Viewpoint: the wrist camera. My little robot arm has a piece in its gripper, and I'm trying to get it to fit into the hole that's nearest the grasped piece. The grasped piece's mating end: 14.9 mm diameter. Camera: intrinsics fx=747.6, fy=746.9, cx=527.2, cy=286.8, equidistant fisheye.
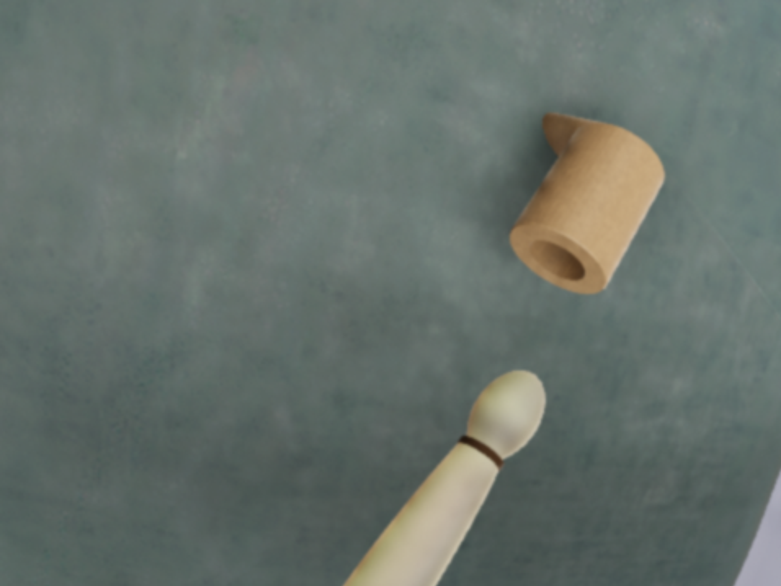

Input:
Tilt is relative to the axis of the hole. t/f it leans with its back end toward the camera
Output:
true
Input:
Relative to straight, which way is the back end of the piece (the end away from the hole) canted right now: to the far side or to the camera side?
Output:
Camera side
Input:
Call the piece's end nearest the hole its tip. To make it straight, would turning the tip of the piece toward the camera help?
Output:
Yes
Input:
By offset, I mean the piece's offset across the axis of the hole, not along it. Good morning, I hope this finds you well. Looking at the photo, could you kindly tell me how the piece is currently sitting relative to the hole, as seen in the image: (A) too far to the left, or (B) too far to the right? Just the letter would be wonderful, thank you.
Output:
B
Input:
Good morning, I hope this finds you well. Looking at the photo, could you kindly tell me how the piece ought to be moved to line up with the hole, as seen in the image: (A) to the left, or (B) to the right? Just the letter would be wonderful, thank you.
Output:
A
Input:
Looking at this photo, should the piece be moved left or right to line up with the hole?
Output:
It should be moved left.
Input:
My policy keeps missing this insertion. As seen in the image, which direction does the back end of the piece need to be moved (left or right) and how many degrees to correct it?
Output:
Right, 3 degrees
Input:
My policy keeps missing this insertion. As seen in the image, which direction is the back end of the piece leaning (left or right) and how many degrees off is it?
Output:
Left, 3 degrees
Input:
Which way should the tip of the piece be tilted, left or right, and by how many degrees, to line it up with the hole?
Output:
Left, 3 degrees
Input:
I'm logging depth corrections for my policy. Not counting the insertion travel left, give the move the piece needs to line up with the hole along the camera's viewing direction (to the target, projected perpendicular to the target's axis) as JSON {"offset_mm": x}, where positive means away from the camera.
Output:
{"offset_mm": 10}
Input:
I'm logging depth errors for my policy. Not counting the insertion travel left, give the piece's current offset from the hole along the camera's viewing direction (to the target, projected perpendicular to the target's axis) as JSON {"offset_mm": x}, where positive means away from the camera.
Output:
{"offset_mm": -10}
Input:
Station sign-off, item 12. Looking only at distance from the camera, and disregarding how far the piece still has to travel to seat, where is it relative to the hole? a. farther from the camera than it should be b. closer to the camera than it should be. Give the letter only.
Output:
b
